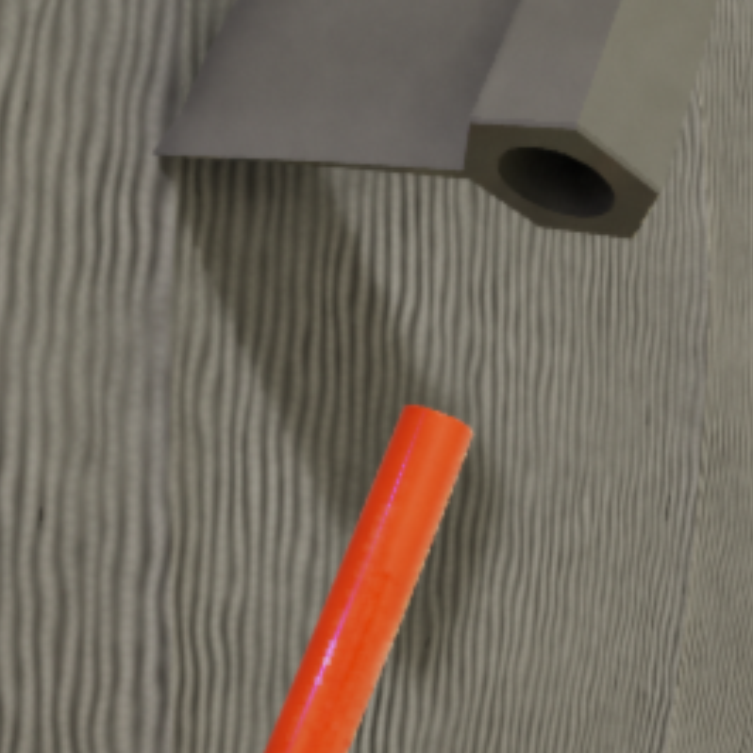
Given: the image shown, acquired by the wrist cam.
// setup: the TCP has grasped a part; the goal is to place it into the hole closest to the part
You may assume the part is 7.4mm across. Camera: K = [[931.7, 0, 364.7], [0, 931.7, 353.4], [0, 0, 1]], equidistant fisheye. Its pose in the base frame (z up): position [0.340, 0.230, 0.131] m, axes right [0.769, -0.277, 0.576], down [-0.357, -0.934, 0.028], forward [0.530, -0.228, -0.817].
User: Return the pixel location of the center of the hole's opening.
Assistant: [555, 183]

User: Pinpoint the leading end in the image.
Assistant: [438, 420]

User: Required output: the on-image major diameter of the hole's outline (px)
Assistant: 124 px

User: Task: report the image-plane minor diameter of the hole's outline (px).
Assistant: 58 px

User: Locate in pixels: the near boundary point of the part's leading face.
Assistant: [441, 412]

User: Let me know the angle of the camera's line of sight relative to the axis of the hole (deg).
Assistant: 62°

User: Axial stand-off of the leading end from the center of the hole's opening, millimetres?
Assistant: 26.9 mm

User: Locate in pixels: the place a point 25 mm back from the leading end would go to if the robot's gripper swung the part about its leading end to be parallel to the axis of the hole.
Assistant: [340, 657]

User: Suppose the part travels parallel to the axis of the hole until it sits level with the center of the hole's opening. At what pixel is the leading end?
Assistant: [528, 190]

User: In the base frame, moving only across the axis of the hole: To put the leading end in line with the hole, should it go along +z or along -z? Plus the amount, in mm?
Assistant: +z, 4.4 mm

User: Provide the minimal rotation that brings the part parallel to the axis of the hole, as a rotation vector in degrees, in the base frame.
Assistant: [1, -1, -1]

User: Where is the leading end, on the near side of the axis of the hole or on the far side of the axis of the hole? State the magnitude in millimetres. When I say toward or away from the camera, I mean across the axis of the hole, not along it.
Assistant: Far side, 3.7 mm

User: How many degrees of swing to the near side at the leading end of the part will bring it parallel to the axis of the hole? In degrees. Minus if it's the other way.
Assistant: 0
